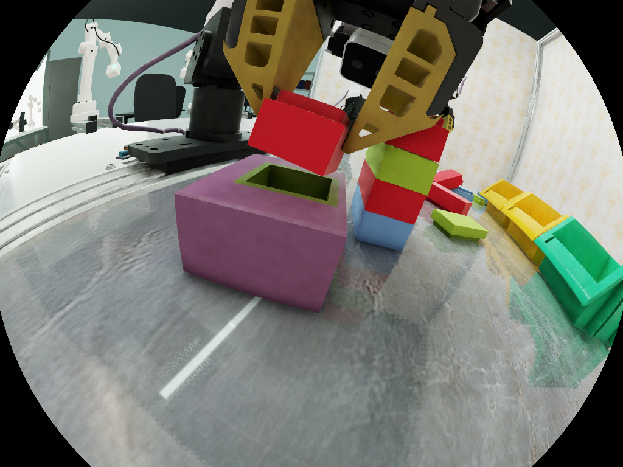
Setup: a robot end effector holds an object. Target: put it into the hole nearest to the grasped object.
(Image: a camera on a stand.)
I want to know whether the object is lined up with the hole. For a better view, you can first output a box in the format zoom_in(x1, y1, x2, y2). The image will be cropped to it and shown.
zoom_in(200, 60, 370, 230)
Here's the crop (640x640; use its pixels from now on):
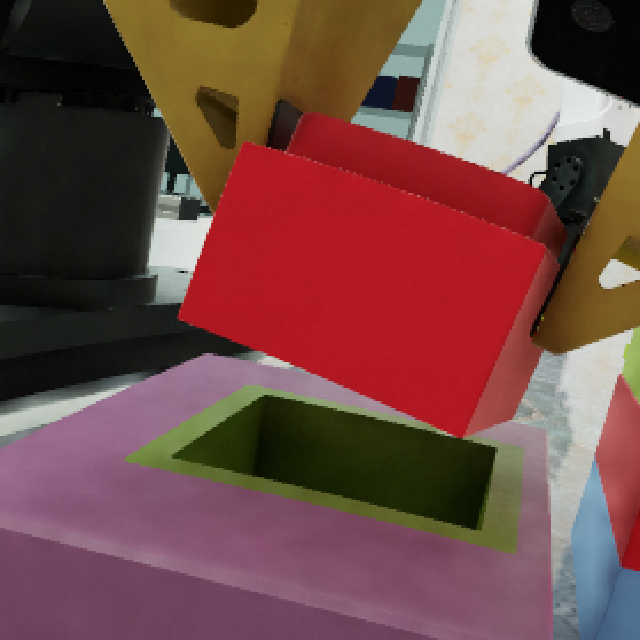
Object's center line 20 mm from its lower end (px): [431, 206]
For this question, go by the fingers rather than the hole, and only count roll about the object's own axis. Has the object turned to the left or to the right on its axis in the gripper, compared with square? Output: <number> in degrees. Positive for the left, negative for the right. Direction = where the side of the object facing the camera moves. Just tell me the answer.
6
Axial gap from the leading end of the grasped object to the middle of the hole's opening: 9.3 mm
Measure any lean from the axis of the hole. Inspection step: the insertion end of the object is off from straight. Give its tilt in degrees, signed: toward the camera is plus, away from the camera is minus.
4°
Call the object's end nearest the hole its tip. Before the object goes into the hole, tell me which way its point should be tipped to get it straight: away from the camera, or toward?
Away
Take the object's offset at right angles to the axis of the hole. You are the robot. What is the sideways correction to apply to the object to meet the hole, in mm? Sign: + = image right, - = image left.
+0.7 mm
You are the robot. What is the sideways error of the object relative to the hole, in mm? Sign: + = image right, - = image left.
-0.7 mm
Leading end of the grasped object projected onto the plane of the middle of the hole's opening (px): [347, 448]
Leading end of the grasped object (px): [363, 371]
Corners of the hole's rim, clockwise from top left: [168, 457], [265, 393], [497, 448], [481, 531]
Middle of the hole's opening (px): [354, 449]
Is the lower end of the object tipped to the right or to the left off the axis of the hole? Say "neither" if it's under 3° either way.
Left
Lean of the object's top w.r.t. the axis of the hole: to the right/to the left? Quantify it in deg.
Right, 10°
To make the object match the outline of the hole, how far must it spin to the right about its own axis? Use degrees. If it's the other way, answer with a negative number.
9
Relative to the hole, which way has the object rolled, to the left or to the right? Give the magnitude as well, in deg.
Left, 9°
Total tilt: 11°
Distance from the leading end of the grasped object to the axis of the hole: 0.8 mm
